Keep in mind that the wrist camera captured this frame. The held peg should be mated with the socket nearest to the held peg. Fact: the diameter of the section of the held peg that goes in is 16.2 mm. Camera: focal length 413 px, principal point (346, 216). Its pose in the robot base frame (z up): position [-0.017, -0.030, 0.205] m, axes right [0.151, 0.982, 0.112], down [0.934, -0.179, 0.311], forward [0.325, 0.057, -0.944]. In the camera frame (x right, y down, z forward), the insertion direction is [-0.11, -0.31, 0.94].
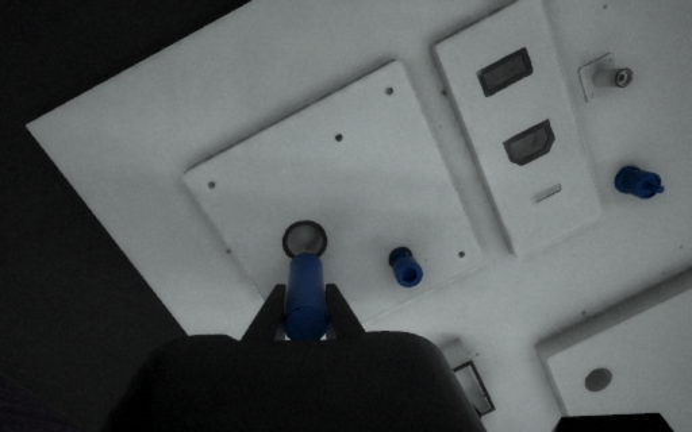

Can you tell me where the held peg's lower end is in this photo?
(306, 267)
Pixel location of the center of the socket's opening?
(304, 241)
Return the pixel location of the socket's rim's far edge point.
(305, 258)
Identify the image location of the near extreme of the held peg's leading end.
(305, 252)
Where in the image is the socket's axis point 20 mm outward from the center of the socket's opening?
(305, 258)
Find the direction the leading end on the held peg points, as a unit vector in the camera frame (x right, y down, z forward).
[-0.09, -0.30, 0.95]
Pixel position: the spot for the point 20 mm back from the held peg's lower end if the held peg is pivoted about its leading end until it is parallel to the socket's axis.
(306, 287)
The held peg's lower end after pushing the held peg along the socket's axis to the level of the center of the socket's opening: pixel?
(305, 262)
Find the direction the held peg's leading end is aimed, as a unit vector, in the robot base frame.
[0.01, 0.02, -1.00]
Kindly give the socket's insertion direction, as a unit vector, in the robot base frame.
[0.00, 0.00, -1.00]
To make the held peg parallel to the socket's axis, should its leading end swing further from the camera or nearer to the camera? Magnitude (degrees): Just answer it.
Nearer, 1 degree
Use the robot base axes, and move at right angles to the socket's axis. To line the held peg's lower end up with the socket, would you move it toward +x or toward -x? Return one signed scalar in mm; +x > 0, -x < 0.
-11
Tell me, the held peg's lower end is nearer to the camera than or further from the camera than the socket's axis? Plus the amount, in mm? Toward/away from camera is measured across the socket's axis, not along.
Further, 11 mm
